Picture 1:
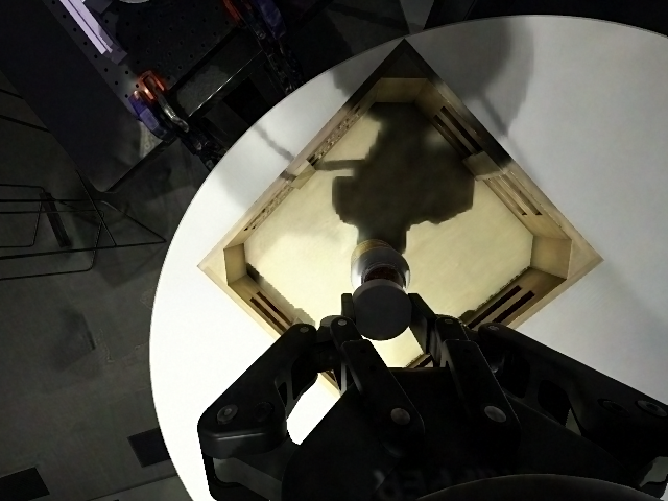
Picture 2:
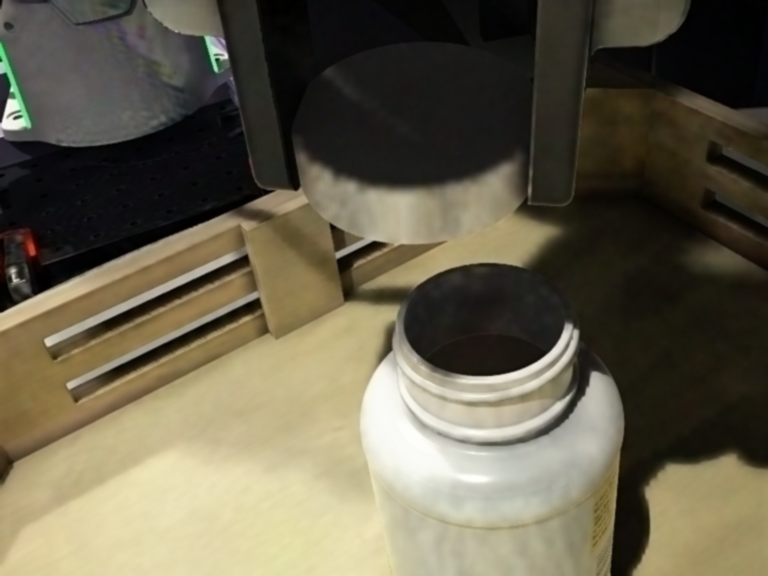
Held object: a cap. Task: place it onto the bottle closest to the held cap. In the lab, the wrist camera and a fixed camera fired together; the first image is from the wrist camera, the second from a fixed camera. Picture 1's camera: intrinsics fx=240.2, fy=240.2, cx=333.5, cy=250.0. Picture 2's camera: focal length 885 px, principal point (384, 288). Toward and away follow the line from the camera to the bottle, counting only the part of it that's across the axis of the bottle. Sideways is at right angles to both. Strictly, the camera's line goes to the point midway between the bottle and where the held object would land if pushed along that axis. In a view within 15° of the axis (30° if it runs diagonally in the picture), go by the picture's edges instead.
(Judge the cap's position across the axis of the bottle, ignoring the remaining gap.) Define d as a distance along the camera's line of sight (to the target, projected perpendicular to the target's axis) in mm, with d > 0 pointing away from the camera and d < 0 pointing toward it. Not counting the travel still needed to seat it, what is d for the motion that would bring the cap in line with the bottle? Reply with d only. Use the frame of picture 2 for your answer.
1.4
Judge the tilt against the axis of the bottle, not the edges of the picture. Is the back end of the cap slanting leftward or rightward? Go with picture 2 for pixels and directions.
It slants rightward.
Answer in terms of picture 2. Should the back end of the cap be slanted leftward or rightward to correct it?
It should be slanted leftward.
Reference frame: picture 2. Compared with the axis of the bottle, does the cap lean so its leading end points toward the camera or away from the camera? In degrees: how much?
away, 6 degrees
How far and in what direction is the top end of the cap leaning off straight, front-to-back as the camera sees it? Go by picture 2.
6° toward the camera
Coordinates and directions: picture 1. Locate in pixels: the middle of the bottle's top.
(384, 285)
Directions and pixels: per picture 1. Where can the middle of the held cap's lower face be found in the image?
(378, 306)
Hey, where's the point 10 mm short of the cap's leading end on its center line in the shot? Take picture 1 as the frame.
(381, 313)
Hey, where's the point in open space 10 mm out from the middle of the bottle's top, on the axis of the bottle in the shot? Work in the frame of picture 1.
(386, 288)
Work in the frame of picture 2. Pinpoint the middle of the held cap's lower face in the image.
(418, 161)
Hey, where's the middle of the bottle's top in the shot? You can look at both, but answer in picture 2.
(483, 317)
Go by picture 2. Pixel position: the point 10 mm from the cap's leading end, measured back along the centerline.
(415, 112)
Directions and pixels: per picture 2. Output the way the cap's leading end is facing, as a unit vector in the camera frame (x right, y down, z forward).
[0.08, 0.68, 0.72]
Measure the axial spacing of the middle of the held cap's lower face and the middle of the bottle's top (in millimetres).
38.3 mm
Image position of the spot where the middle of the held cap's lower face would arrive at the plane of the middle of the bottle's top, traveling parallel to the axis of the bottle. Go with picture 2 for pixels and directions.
(436, 326)
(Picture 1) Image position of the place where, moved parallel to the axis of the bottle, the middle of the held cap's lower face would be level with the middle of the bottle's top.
(373, 288)
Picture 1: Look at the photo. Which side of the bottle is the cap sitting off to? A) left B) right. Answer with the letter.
A
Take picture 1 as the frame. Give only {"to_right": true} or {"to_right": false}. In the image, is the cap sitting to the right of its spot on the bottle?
{"to_right": false}
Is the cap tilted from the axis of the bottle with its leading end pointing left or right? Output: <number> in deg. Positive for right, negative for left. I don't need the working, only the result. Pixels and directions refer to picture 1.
-1
